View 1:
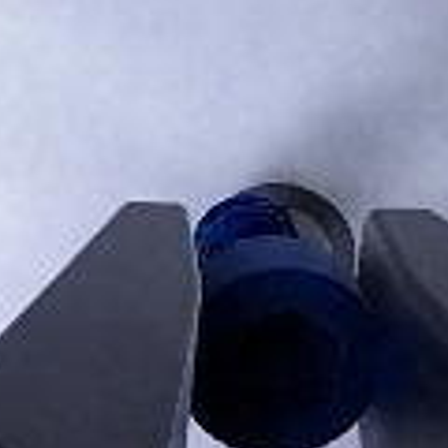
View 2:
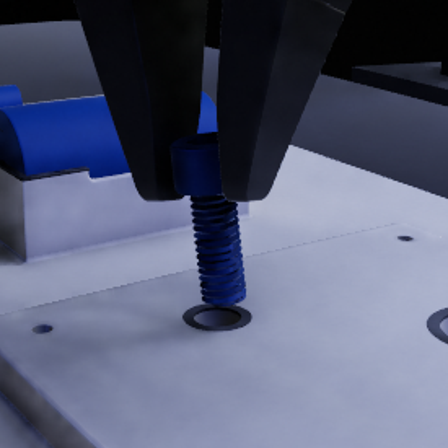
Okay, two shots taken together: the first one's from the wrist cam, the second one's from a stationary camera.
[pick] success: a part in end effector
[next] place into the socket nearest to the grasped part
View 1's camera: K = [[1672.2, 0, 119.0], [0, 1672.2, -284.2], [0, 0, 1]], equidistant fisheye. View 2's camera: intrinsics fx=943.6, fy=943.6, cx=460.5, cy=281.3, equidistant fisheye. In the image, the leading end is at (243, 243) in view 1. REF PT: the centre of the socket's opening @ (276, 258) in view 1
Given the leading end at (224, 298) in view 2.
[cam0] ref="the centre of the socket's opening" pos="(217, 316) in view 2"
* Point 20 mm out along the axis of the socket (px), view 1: (270, 346)
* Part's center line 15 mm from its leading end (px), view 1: (261, 301)
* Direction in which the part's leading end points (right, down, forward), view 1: [-0.01, 0.05, 1.00]
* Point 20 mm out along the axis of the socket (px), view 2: (218, 210)
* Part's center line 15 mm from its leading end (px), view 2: (215, 216)
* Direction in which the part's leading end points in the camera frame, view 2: [0.02, 0.93, 0.37]
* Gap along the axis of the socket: 5.1 mm
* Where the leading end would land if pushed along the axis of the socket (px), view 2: (224, 324)
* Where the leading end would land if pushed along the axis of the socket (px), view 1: (246, 225)

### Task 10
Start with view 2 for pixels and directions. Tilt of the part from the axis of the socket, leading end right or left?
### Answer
Right

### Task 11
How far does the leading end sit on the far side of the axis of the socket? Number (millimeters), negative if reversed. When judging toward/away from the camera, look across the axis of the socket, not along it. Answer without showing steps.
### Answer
-3.5

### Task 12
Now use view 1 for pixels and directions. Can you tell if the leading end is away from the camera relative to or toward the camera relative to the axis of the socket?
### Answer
Toward

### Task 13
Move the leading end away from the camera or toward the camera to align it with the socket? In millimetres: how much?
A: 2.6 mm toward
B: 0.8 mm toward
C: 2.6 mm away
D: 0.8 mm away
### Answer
C
